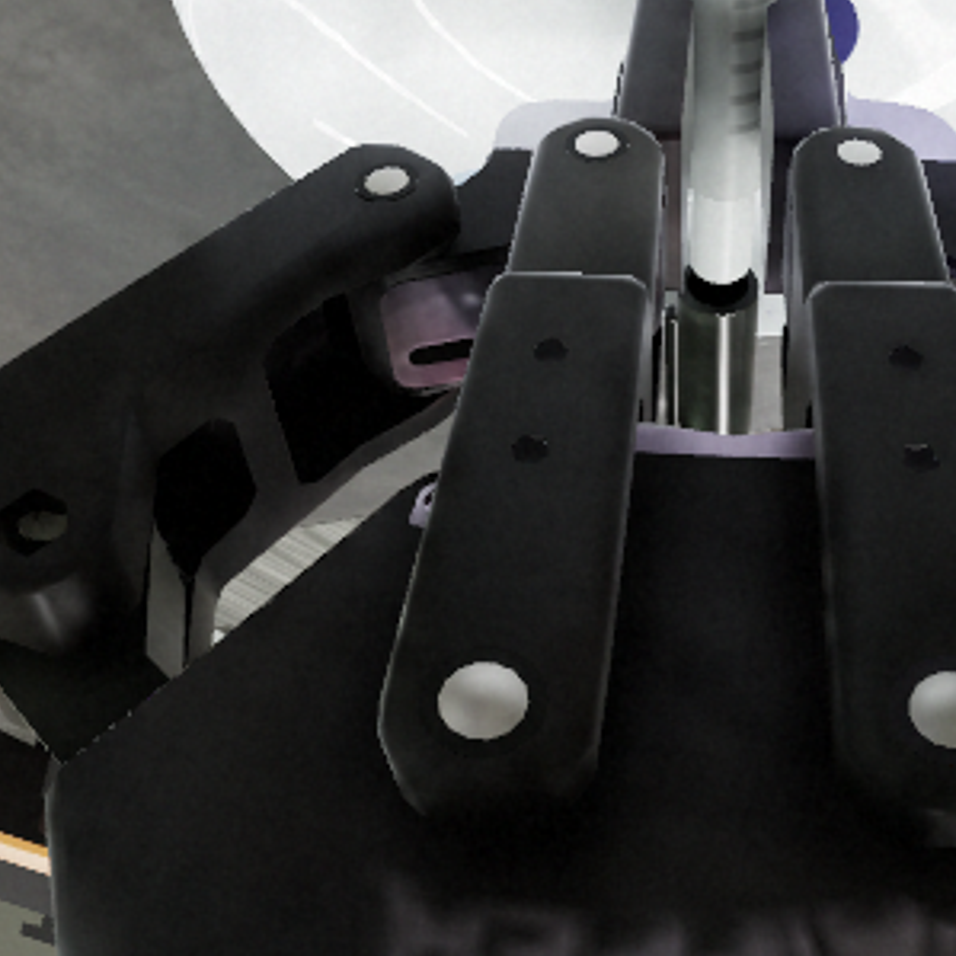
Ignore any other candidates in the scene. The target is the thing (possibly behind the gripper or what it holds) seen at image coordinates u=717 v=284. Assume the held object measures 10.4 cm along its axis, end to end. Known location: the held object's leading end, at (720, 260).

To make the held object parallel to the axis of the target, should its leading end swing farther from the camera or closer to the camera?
closer
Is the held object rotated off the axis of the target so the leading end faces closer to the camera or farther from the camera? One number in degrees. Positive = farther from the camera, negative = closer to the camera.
5
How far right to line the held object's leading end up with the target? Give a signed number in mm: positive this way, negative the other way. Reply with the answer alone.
-0.3
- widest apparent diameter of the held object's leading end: 60 px
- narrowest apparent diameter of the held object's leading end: 45 px
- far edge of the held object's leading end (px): (721, 237)
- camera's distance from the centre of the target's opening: 17.8 cm
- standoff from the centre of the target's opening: 5.0 mm
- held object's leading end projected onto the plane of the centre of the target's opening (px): (719, 285)
